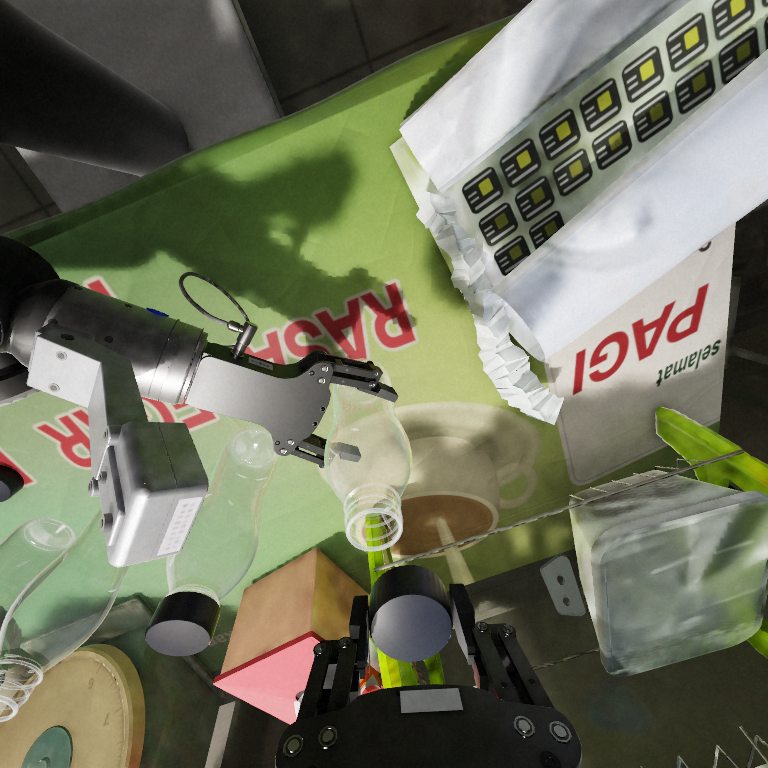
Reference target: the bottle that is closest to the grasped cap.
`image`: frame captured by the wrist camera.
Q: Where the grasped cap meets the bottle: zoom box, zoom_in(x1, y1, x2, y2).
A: zoom_in(310, 490, 520, 700)
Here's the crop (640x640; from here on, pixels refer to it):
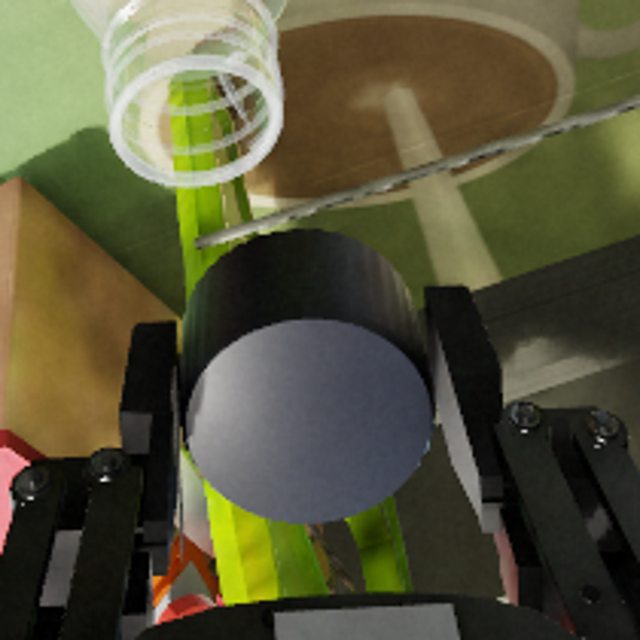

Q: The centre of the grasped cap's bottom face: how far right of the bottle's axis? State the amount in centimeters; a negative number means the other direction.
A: 1.33

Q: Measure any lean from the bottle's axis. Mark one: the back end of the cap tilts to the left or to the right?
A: left

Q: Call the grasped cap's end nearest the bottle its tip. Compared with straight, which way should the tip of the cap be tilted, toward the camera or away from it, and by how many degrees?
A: Toward the camera, 13.5°

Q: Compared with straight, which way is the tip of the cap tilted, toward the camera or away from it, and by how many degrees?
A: Away from the camera, 13.5°

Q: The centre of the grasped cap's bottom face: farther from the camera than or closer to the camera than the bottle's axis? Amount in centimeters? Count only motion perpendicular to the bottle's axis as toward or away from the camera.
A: 1.65 cm farther

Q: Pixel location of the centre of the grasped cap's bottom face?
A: x=299, y=330

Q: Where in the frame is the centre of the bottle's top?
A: x=197, y=127

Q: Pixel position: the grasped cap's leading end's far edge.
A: x=309, y=427

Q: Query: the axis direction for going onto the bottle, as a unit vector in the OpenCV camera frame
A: [-0.10, -0.42, 0.90]

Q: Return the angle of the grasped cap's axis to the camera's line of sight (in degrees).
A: 43.9

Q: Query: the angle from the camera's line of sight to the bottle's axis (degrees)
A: 48.2

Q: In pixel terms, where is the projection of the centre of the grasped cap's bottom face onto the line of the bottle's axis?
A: x=212, y=279

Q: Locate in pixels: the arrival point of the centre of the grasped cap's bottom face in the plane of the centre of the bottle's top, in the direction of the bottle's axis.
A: x=273, y=177
